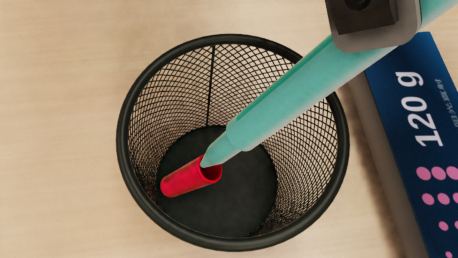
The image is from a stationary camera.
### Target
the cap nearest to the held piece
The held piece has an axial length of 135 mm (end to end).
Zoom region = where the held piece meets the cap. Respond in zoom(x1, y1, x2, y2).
zoom(140, 120, 240, 220)
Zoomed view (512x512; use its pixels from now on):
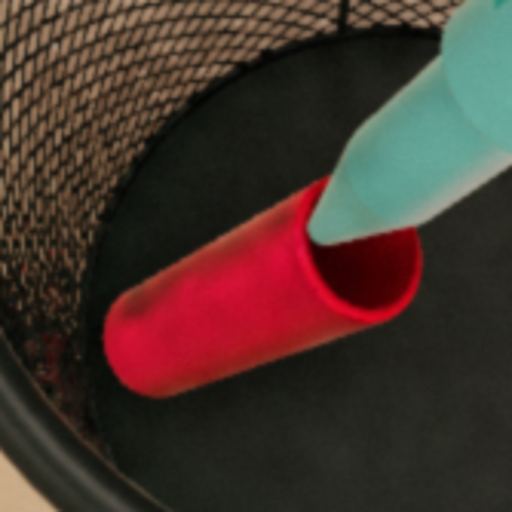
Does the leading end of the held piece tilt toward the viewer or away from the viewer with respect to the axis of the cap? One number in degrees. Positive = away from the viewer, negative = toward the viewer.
2
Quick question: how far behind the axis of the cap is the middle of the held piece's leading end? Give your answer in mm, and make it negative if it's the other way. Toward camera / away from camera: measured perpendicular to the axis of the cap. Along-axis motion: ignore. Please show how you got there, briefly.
Leading end at [319, 232], cap at [362, 245]
Gap along the axis ≈ 3.5 mm
Pushed straight in, it lands at [299, 241]
Its miss has a component of 55.4 px toward the viewer
Scale that way ≈ 7.47 px/mm
Offset = 55.4 / 7.47 = 7.4 mm
Answer: -7.4
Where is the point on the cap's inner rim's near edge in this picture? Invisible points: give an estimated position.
[315, 268]
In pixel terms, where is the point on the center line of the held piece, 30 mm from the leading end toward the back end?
[483, 104]
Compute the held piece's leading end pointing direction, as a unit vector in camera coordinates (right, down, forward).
[-0.54, 0.45, 0.71]
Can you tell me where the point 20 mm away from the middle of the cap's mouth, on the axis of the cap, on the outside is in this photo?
[483, 190]
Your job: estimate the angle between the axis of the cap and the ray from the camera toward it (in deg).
40 degrees
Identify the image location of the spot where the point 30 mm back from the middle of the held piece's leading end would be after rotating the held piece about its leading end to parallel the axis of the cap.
[511, 140]
